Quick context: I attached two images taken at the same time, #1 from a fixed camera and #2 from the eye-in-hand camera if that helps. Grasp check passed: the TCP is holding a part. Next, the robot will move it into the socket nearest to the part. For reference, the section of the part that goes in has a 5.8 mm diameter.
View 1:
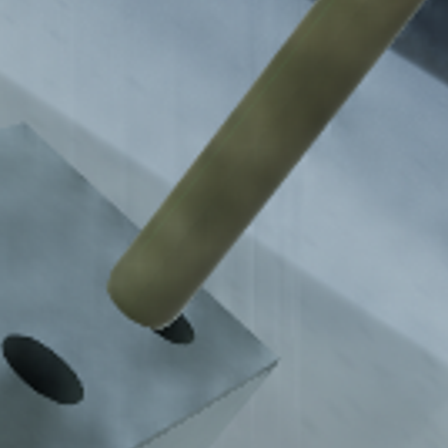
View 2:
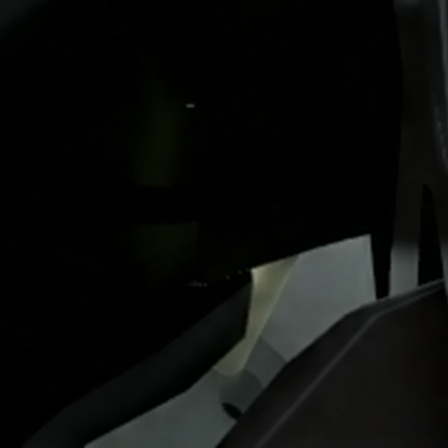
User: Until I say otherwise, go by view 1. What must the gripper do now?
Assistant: Shift the part 2.4 mm left and 4.5 mm towards the camera. Then guide it straight in.
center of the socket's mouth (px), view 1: (42, 369)
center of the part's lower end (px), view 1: (132, 309)
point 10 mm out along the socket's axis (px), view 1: (124, 264)
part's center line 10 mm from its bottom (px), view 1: (213, 204)
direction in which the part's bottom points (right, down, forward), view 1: [-0.56, 0.77, 0.31]
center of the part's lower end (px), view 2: (226, 356)
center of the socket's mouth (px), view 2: (242, 395)
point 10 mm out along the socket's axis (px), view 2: (249, 382)
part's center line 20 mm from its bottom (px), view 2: (239, 327)
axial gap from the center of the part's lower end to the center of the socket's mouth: 5.9 mm
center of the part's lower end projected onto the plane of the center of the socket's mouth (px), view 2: (223, 364)
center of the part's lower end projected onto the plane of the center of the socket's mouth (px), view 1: (85, 368)
